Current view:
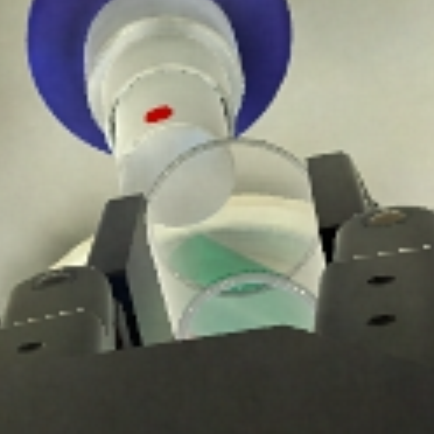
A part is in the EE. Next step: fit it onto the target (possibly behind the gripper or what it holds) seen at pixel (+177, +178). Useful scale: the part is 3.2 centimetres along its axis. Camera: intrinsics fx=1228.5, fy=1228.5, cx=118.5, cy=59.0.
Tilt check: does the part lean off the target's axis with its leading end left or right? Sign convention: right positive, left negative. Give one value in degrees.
1

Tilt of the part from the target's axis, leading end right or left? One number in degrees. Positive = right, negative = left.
1

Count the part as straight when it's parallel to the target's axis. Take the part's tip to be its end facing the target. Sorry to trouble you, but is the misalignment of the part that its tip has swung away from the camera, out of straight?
Yes

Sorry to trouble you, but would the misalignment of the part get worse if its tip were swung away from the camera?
Yes

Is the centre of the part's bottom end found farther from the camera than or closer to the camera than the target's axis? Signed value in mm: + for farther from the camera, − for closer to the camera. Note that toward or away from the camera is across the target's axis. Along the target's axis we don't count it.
4.1

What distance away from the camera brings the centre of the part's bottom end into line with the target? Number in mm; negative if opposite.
-4.1

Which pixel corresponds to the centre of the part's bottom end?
x=234, y=217

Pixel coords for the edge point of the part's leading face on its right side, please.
x=323, y=204

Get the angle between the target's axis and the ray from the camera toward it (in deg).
29°

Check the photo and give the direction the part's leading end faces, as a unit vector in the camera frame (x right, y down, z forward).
[0.01, -0.36, 0.93]

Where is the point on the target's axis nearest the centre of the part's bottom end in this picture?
x=180, y=201

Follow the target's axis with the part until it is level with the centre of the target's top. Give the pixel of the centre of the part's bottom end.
x=229, y=194

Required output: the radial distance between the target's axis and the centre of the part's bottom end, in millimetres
8.4 mm
